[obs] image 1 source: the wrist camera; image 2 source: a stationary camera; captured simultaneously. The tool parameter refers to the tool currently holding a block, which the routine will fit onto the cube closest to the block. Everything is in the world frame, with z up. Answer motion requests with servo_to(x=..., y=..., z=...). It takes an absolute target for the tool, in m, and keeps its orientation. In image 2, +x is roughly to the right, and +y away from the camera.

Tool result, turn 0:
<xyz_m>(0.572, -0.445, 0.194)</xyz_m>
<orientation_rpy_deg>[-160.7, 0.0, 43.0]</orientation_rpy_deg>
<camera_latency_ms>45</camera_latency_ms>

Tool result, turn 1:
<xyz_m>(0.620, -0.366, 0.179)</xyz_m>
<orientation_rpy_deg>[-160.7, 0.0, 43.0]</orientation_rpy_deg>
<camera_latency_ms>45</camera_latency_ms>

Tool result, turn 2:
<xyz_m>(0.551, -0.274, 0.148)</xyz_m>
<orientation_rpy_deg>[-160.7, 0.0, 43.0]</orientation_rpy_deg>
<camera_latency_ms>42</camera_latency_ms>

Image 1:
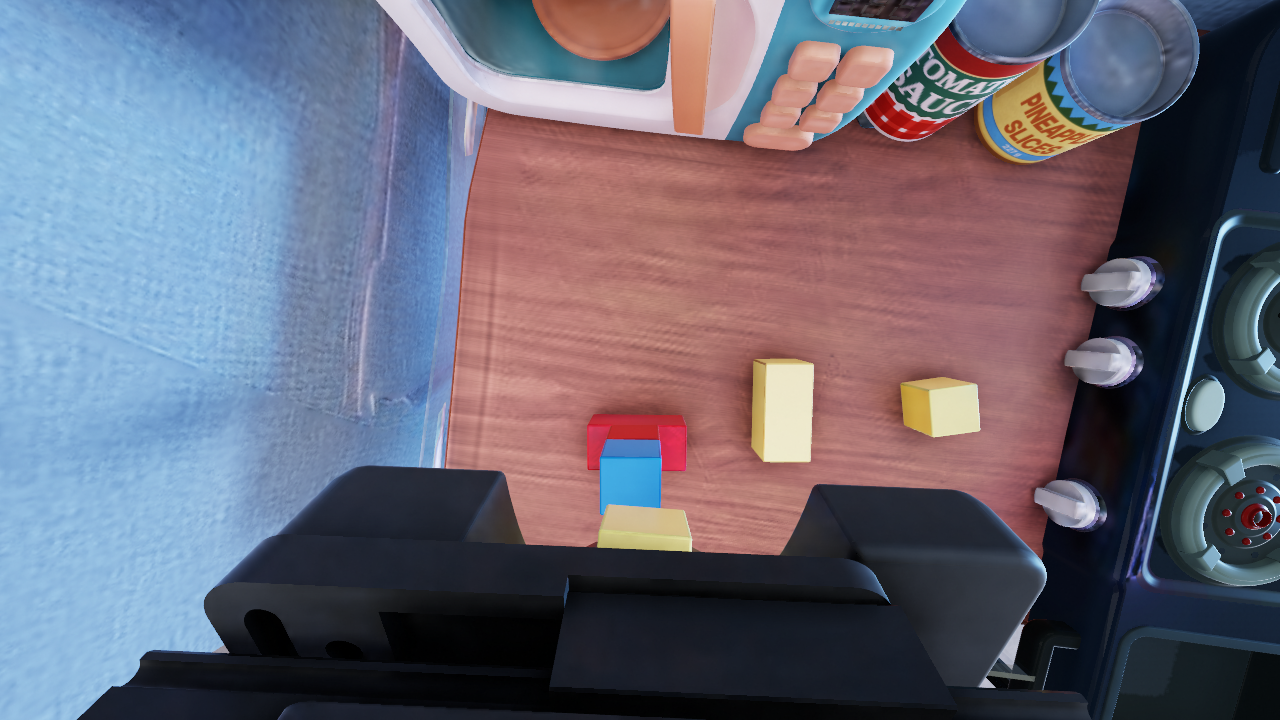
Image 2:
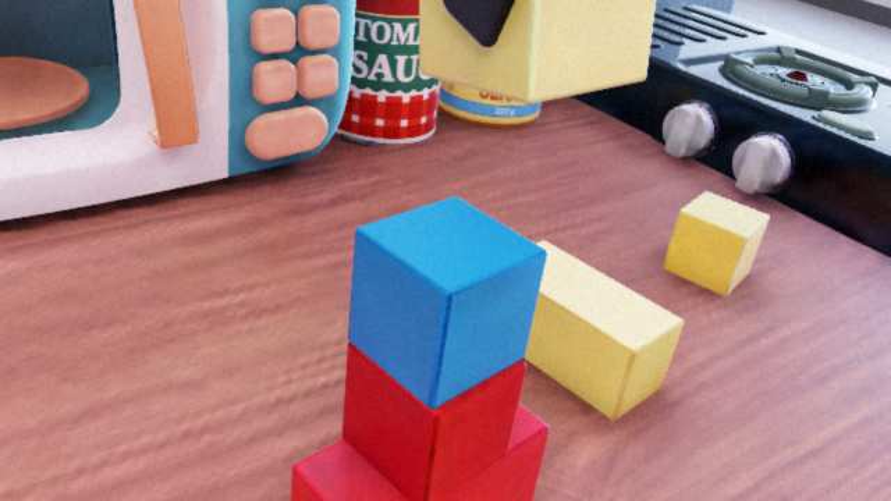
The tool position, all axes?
(0.551, -0.274, 0.148)
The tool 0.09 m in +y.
servo_to(x=0.551, y=-0.184, z=0.148)
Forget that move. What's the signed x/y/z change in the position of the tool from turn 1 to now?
(-0.069, 0.092, -0.031)
